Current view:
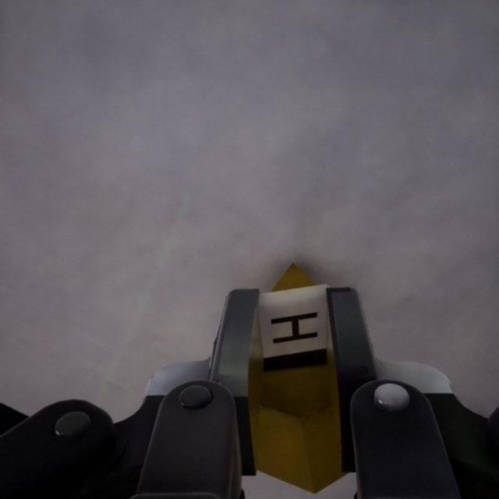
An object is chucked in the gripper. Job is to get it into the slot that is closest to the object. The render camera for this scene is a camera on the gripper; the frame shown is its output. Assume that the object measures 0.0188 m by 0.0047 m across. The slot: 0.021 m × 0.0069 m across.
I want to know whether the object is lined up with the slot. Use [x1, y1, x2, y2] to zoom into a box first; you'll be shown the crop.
[220, 220, 390, 390]
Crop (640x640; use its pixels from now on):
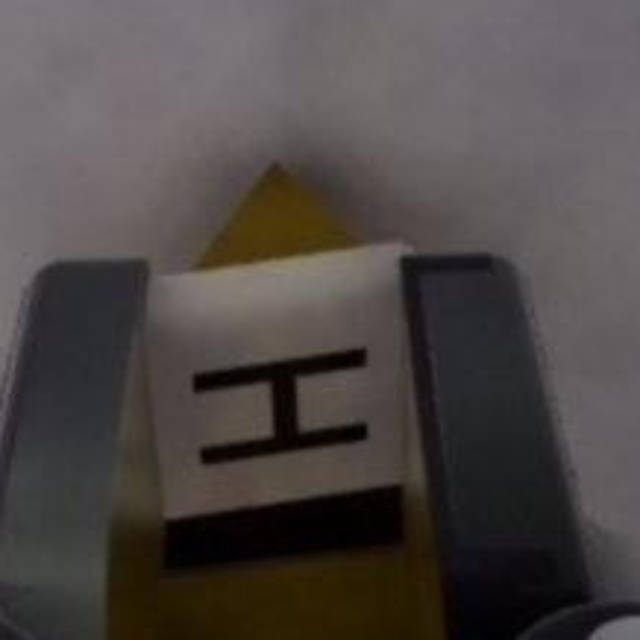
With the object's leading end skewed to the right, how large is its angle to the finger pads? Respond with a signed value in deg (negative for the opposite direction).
0
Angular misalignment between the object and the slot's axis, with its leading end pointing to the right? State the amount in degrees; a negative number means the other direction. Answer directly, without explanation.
-5
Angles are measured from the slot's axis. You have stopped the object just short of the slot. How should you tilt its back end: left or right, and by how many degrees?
Left, 5°
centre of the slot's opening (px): (290, 522)
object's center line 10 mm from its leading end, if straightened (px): (262, 359)
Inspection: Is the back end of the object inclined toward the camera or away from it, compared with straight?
The back end is inclined 13° toward the camera.
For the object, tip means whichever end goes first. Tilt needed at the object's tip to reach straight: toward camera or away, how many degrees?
Toward, 13°
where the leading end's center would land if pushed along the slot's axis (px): (293, 526)
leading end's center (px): (284, 479)
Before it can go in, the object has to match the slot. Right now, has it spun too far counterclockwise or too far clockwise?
counterclockwise
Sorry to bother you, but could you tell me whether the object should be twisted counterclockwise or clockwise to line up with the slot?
Clockwise
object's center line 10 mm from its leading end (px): (279, 379)
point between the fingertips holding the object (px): (283, 364)
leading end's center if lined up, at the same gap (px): (282, 476)
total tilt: 13 deg
